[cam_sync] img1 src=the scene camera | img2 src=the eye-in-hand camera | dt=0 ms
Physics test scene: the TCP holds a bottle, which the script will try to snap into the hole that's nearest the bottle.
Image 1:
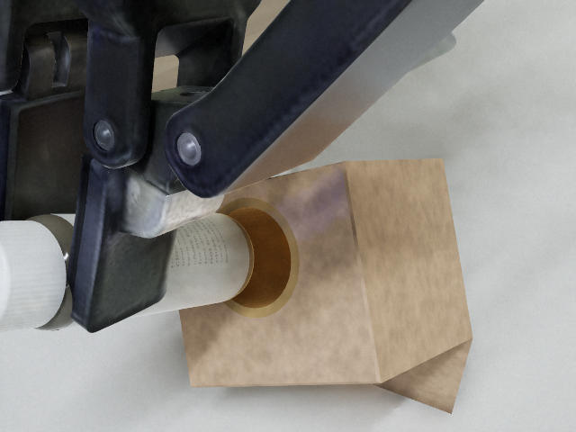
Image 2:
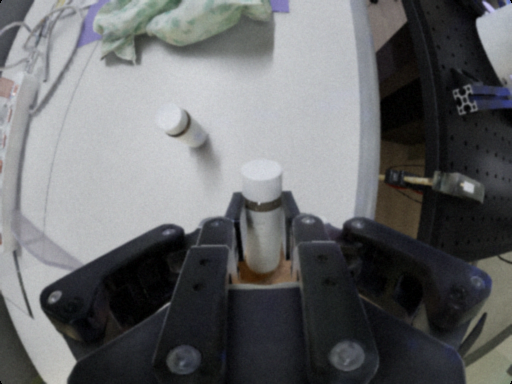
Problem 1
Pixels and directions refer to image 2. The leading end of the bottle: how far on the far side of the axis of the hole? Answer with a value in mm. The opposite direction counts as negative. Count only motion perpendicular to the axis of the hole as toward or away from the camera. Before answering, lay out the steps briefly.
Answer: Image 2: leading end at (262, 261), hole at (252, 267)
Image 1: leading end at (220, 257), hole at (249, 257)
Let g be the gap along the axis, d the offset away from image 2's camera, and s the offset to the right in image 2
s ≈ 7.5 mm
In image 2 it looks 4.1 mm out along the axis: 0.64 g + 0.77 d - 0.03 s = 4.1
In image 1 it looks -1.7 mm across the axis (down is positive): 0.78 d - 0.63 s = -1.7
Solving: g = 2.1 mm, d = 3.9 mm
Answer: 3.9

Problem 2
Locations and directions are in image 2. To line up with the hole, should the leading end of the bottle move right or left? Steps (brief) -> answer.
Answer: Leading end at (262, 261), hole at (252, 267)
Gap along the axis ≈ 2.0 mm
Pushed straight in, it lands at (262, 263)
Its miss has a component of 10.2 px right
Scale that way ≈ 1.37 px/mm
Offset = 10.2 / 1.37 = 7.4 mm
Answer: Left

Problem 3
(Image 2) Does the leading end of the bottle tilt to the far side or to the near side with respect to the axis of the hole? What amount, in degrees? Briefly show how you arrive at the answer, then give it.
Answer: Leading end at (262, 261)
50 mm back along its center line: (262, 210)
If it were straight, that would be at (265, 205)
The difference has a component of 4.5 px to the near side
At about 0.98 px/mm, that's 4.5 / 0.98 = 4.6 mm
Its tail end leans asin(4.6 / 50) = 5° that way, so its leading end points to the far side
Answer: 5° to the far side
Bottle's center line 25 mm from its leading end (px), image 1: (159, 262)
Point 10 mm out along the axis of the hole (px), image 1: (225, 262)
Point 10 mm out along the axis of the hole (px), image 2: (252, 258)
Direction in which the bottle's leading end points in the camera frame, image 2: [0.03, 0.81, 0.59]
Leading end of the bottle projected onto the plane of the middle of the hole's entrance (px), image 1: (225, 256)

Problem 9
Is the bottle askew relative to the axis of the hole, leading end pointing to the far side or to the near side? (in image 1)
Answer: Far side
